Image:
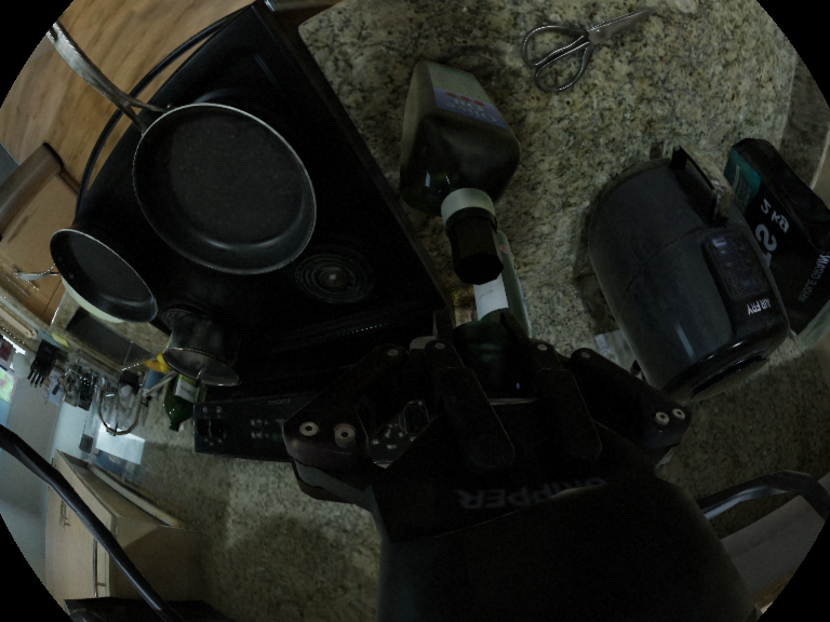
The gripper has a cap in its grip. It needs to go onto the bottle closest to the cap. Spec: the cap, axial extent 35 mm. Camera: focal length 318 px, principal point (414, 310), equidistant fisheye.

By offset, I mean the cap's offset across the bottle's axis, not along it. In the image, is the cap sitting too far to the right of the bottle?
No
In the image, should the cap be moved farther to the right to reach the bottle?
Yes
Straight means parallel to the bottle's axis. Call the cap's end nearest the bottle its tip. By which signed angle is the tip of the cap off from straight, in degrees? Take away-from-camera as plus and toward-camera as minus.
+6.5°
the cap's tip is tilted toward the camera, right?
no
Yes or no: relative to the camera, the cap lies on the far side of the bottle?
Yes
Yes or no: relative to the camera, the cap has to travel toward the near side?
Yes
